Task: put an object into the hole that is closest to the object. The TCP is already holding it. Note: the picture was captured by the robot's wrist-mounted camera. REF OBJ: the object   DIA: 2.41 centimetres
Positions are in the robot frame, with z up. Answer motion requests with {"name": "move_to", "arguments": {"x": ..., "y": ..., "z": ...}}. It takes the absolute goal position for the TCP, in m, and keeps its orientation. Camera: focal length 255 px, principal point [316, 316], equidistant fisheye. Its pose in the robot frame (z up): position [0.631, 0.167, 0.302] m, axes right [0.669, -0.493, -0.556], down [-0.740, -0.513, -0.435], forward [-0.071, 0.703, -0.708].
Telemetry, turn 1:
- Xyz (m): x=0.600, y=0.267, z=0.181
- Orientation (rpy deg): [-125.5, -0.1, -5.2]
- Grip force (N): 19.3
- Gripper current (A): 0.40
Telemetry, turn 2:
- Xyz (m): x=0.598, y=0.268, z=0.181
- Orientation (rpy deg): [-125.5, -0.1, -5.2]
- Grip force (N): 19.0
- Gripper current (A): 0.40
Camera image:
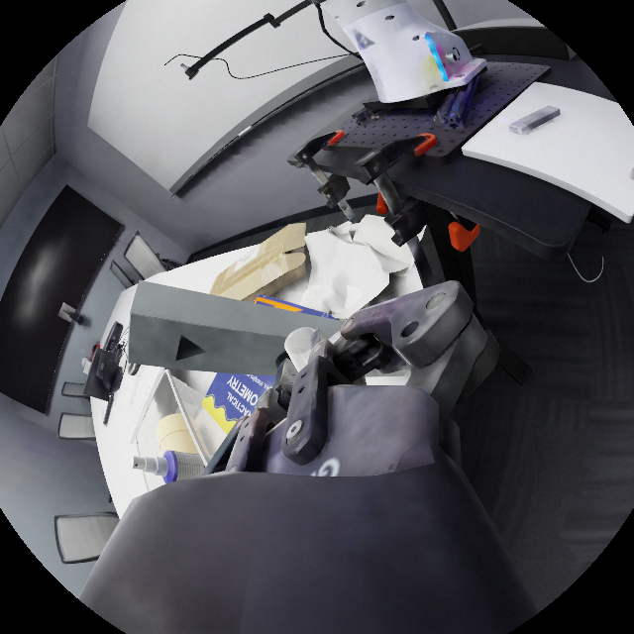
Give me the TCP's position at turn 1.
x=0.600, y=0.267, z=0.181

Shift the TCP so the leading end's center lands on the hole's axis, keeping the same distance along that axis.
{"name": "move_to", "arguments": {"x": 0.580, "y": 0.270, "z": 0.169}}
